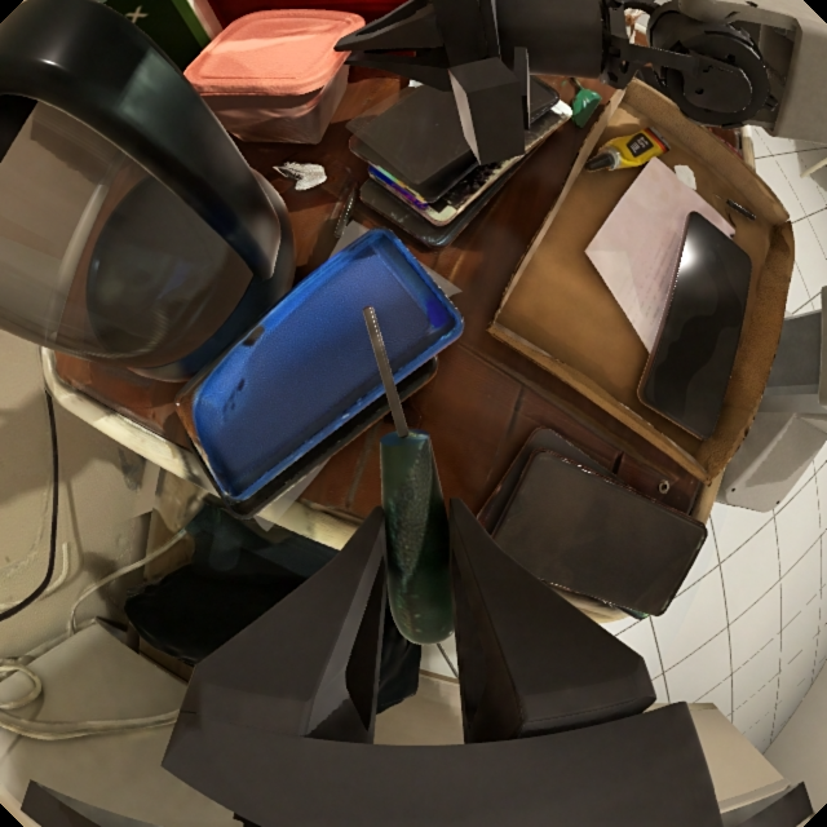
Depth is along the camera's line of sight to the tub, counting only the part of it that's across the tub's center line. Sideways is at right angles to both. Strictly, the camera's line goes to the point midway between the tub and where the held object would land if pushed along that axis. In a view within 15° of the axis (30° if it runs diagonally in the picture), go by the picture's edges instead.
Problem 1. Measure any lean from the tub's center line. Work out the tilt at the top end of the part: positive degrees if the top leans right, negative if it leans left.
+8°
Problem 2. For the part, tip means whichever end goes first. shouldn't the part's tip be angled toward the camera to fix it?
no
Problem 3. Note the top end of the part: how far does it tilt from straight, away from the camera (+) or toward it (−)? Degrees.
3°
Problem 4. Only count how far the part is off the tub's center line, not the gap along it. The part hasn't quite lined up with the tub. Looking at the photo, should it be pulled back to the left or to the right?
It should be pulled back to the left.
